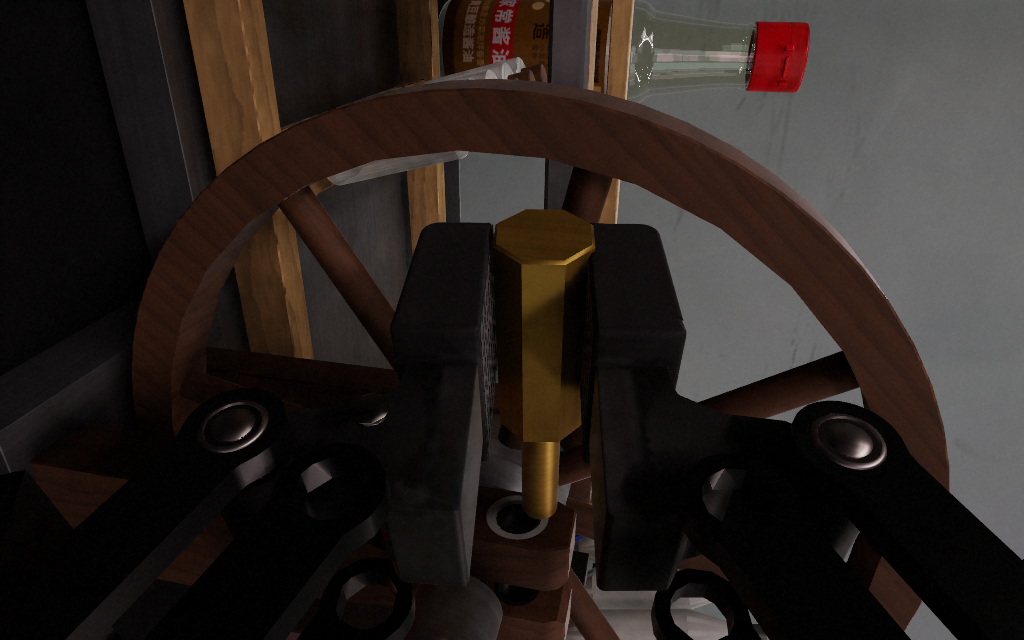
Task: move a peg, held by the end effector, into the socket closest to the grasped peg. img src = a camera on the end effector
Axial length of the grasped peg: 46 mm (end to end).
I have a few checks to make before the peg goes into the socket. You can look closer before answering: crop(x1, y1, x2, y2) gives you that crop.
crop(380, 310, 670, 600)
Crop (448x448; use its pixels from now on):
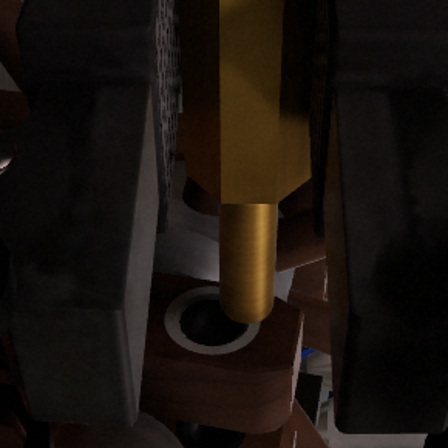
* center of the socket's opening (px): x=212, y=320
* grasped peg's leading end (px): x=246, y=306
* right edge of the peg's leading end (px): x=273, y=305
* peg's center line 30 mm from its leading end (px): x=250, y=65
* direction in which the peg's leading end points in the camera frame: [0.02, 0.77, 0.64]
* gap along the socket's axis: 2 mm
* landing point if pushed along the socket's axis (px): x=246, y=321
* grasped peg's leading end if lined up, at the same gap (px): x=212, y=304
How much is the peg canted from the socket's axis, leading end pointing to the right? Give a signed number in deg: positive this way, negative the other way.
0
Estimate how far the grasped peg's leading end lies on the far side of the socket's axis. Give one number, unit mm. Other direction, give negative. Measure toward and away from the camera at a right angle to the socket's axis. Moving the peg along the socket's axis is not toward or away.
0
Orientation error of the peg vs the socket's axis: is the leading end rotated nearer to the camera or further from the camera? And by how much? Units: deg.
further, 13°
